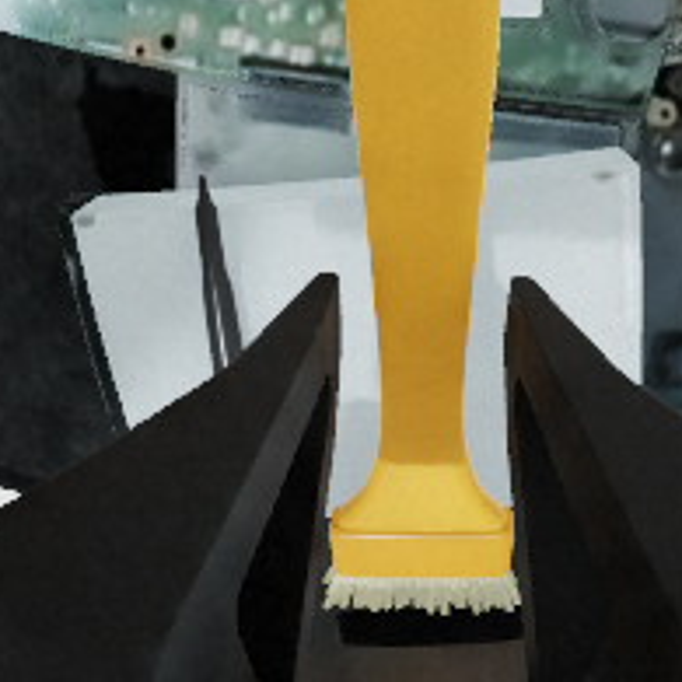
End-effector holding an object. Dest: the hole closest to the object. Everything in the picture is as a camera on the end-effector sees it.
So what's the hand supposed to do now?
Tilt the object's tail end 5 degrees left and 10 degrees away from the camera, pivoting on its leading end. Shift the object 0.0021 m right and 0.0017 m towards the camera. Then push it straight in.
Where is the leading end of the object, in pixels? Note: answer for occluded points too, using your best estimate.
(422, 599)
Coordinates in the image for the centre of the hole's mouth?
(436, 625)
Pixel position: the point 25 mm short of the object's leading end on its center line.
(422, 521)
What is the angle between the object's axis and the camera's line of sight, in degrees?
35
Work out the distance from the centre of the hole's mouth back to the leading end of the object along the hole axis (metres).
0.0066
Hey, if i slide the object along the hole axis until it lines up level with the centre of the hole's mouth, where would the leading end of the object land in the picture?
(425, 621)
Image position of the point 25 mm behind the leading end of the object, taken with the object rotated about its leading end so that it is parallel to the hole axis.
(408, 506)
